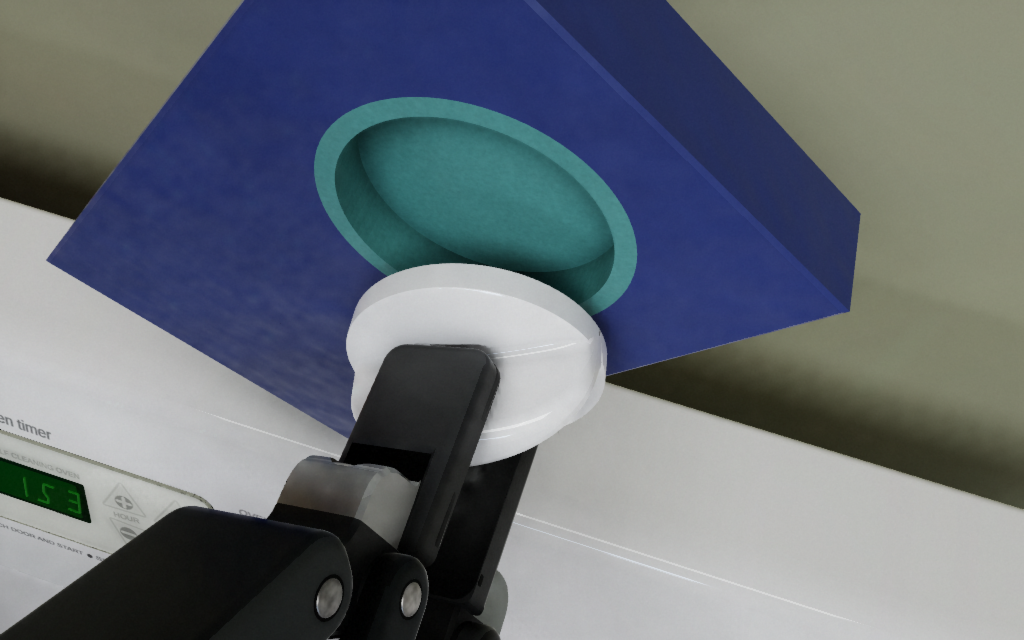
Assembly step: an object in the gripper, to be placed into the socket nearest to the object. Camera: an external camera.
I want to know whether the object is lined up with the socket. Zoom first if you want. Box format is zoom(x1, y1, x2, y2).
zoom(240, 0, 740, 500)
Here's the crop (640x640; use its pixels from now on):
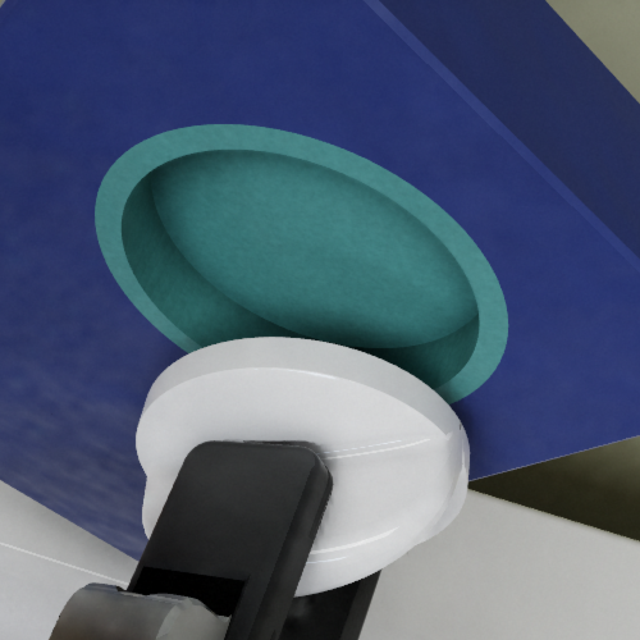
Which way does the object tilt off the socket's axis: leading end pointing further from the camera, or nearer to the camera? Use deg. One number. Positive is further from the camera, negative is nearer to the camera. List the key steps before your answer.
If it were straight, the object would be seen about 62° from end-on
It's seen about 56° from end-on
Its rear end leans 62 - 56 = 6° nearer to the camera, so its leading end points further from the camera
=> 6
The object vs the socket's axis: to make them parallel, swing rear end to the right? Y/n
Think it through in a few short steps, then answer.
Leading end at (305, 445)
10 mm back along its center line: (295, 499)
If it were straight, that would be at (285, 500)
The difference has a component of 9.2 px to the right
At about 6.71 px/mm, that's 9.2 / 6.71 = 1.4 mm
Its rear end leans asin(1.4 / 10) = 8° that way, so its leading end points to the left
=> no
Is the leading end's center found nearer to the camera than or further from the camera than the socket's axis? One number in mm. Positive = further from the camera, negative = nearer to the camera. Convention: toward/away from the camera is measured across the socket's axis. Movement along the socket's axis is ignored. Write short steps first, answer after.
Leading end at (305, 445), socket at (296, 291)
Gap along the axis ≈ 9.2 mm
Pushed straight in, it lands at (323, 397)
Its miss has a component of 87.6 px further from the camera
Scale that way ≈ 3.66 px/mm
Offset = 87.6 / 3.66 = 23.9 mm
=> 23.9
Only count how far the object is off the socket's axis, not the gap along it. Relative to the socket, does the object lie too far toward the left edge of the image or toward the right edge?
It lies too far toward the right edge.
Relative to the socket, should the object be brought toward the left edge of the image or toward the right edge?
It should be brought toward the left edge.
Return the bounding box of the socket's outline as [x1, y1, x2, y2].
[121, 149, 479, 401]
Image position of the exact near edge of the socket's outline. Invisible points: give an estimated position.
(337, 171)
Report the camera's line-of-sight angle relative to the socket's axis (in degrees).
55
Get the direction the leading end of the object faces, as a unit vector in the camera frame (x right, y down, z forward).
[0.13, -0.79, 0.60]
